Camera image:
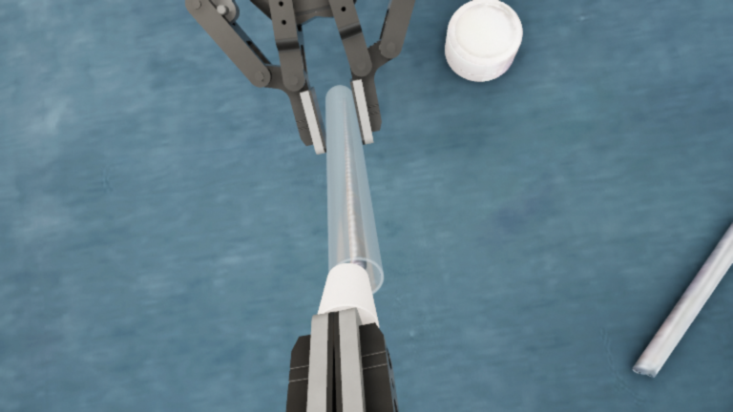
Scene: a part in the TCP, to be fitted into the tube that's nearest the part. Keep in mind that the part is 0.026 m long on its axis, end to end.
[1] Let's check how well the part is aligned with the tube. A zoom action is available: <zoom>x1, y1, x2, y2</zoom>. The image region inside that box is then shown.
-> <zoom>290, 230, 400, 340</zoom>
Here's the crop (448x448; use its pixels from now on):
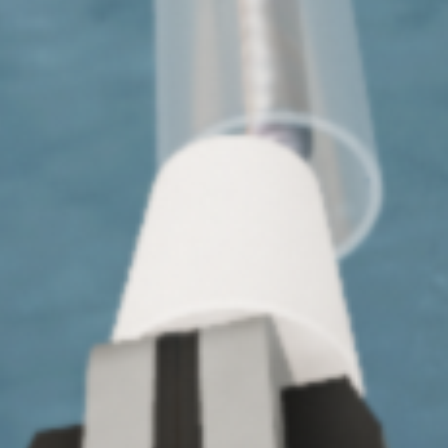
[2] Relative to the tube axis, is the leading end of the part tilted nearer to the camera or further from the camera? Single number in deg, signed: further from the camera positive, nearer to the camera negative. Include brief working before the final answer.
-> Leading end at (236,196)
10 mm back along its center line: (234,270)
If it were straight, that would be at (242,273)
The difference has a component of 3.2 px nearer to the camera
At about 8.51 px/mm, that's 3.2 / 8.51 = 0.4 mm
Its back end leans asin(0.4 / 10) = 2° that way, so its leading end points further from the camera
Answer: 2
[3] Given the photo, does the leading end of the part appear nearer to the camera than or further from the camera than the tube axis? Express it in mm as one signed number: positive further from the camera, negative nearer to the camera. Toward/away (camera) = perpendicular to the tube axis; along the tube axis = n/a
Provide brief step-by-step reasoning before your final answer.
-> Leading end at (236,196), tube at (271,201)
Gap along the axis ≈ 4.1 mm
Pushed straight in, it lands at (234,166)
Its miss has a component of 38.0 px nearer to the camera
Scale that way ≈ 8.14 px/mm
Offset = 38.0 / 8.14 = 4.7 mm
Answer: -4.7
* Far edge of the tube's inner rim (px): (276,274)
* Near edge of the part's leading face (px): (230,129)
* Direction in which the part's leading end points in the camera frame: [-0.02, -0.51, 0.86]
